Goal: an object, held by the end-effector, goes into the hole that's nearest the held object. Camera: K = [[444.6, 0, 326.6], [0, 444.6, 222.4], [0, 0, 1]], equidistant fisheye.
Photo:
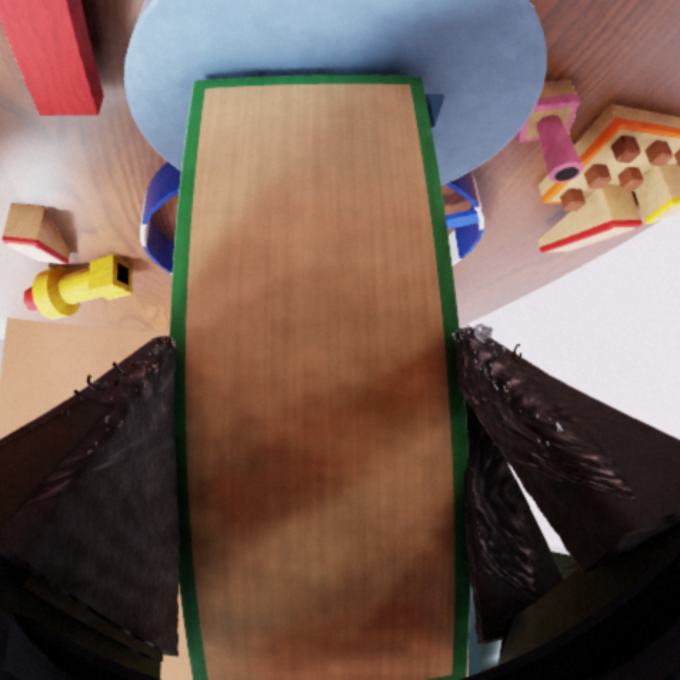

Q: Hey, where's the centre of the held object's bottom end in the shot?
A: x=307, y=90
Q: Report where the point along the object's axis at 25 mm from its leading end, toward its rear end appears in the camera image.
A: x=309, y=166
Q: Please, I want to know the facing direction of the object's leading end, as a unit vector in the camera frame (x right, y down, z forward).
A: [-0.04, -0.93, 0.36]
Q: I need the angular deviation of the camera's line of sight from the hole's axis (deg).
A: 51
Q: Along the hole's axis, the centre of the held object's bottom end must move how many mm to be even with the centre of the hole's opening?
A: 2.6 mm
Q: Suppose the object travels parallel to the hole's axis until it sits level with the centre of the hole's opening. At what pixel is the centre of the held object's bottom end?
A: x=307, y=84
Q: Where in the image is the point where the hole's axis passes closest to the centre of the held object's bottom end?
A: x=340, y=119
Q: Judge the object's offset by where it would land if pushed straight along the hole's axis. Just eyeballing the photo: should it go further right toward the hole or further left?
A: It should go further right.
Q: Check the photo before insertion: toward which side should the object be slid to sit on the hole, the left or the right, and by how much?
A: The right, 9.1 mm
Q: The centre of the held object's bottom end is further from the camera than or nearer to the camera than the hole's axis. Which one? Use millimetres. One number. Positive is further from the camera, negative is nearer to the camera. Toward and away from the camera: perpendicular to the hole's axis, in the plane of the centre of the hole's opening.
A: -14.0
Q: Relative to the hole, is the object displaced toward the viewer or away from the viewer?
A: Toward the viewer
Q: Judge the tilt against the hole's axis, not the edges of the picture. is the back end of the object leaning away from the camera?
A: yes
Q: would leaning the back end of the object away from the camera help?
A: no
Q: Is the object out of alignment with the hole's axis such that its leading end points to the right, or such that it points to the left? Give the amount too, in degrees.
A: 1° right
